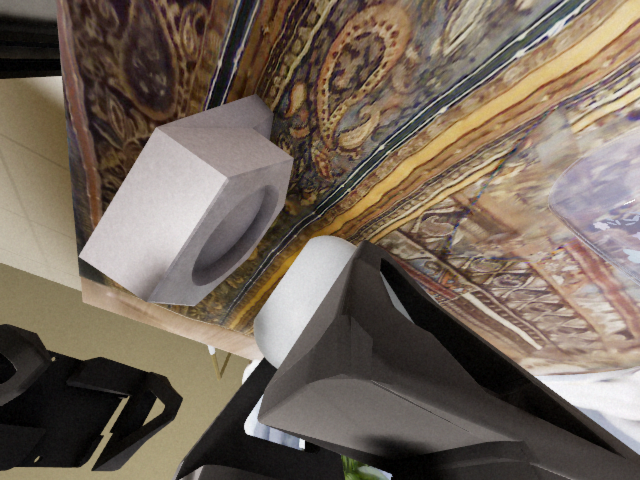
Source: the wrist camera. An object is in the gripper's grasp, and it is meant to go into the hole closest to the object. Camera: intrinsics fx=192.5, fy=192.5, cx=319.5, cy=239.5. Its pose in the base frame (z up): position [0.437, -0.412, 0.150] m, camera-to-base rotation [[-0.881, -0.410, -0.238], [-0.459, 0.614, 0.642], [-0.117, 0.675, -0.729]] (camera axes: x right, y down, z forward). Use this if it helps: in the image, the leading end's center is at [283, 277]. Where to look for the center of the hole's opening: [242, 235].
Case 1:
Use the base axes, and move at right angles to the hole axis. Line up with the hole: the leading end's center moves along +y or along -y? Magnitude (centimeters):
0.30 cm +y
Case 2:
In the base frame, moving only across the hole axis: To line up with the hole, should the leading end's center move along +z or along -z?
-z
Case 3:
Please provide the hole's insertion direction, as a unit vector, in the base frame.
[0.96, 0.00, -0.27]
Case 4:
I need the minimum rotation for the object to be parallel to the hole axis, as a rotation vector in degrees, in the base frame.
[0, 1, 0]
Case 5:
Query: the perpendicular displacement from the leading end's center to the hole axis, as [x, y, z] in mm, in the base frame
[-2.5, 3.0, -8.7]
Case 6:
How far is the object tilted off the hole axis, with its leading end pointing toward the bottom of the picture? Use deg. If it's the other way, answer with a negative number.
1
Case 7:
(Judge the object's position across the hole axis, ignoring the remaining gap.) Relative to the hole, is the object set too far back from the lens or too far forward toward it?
Too far forward toward the lens, 7.9 mm.
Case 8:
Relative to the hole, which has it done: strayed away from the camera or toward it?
toward
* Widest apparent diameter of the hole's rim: 128 px
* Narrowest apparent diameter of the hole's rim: 40 px
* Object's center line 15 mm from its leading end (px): [307, 293]
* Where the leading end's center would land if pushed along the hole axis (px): [232, 241]
